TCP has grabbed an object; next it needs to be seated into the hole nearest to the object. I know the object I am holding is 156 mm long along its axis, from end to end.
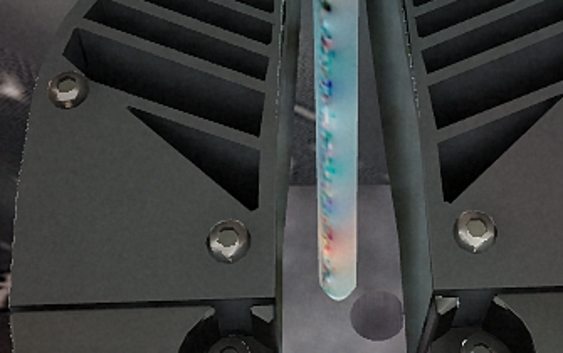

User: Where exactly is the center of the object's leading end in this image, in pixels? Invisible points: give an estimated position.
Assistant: (338, 290)
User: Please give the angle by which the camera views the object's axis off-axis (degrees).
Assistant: 29°
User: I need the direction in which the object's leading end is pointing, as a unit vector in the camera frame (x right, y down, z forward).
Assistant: [-0.02, 0.72, 0.69]
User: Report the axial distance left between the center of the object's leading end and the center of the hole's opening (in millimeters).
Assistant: 9.8 mm
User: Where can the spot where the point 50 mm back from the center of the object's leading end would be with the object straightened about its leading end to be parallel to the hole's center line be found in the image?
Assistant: (318, 120)
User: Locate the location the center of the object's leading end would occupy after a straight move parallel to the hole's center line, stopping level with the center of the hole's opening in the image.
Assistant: (342, 317)
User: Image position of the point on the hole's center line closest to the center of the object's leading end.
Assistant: (376, 288)
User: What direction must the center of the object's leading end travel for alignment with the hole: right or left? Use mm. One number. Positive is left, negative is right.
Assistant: -7.1
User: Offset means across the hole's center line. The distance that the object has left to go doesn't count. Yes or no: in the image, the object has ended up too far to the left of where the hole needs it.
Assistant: Yes
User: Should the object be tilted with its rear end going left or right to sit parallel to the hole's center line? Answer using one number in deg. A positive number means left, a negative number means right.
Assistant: 3
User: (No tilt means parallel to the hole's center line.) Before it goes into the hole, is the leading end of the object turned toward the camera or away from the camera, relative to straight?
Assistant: away
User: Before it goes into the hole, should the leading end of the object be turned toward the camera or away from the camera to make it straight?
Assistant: toward
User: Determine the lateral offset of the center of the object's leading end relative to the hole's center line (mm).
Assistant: 7.1 mm
